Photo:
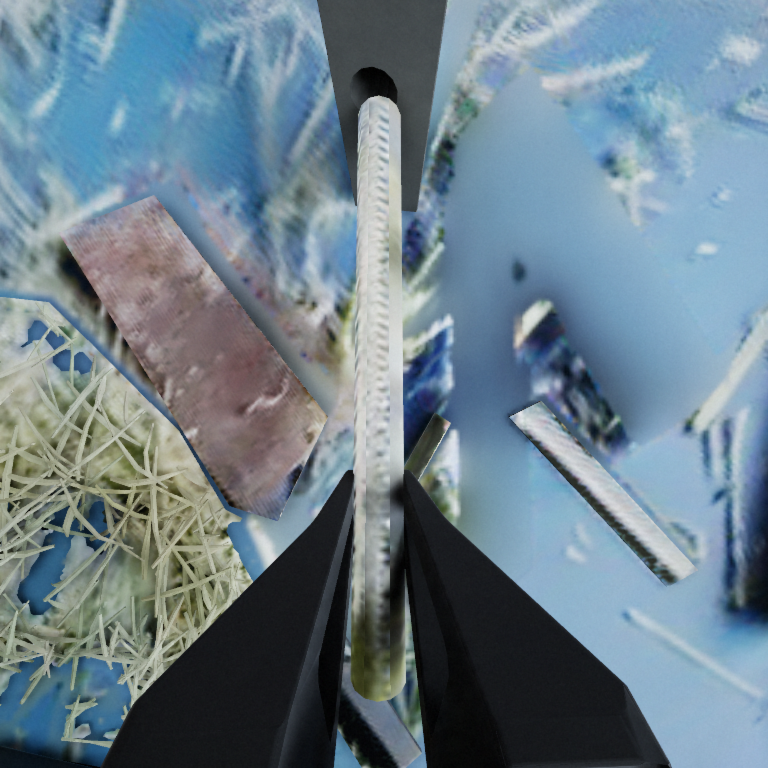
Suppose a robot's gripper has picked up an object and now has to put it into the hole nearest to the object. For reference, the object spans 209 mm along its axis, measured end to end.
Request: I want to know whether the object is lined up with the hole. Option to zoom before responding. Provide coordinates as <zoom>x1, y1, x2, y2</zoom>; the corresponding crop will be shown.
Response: <zoom>210, 40, 490, 320</zoom>
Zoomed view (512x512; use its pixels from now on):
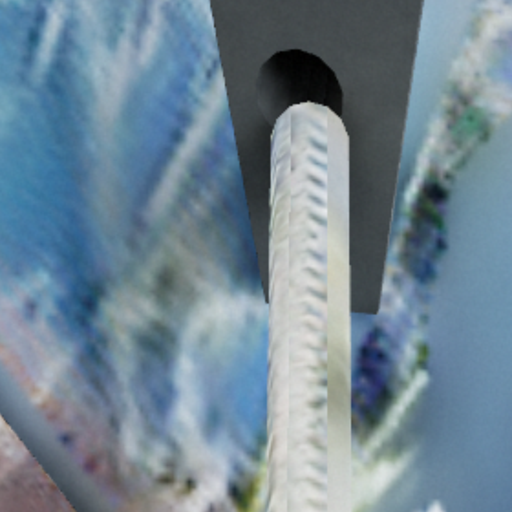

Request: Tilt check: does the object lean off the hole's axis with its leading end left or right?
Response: Left

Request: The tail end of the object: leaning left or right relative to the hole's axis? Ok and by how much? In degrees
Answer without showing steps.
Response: Right, 6°

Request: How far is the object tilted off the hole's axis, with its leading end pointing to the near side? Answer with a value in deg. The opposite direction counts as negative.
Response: -7

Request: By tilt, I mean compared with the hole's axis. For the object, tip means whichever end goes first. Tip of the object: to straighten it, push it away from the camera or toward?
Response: Toward

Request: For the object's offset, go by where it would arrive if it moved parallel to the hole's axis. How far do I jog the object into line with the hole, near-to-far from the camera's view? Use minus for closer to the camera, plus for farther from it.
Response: -8 mm

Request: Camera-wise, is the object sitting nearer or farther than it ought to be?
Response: farther

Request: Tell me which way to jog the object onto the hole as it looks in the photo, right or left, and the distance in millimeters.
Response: Left, 4 millimeters

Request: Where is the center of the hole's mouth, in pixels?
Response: (299, 99)

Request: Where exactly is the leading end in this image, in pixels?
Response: (310, 144)

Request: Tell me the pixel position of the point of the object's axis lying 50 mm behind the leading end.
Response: (309, 342)

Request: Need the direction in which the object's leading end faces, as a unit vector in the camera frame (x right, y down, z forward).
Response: [0.00, -0.99, 0.14]

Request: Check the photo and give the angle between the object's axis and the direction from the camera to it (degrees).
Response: 40°

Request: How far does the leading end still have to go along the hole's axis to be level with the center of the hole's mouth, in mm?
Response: 2 mm

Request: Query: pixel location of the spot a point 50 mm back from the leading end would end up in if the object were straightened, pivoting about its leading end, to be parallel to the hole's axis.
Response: (284, 354)

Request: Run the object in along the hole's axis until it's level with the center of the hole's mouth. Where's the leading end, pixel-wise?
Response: (311, 135)

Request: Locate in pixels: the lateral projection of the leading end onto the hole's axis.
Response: (298, 109)
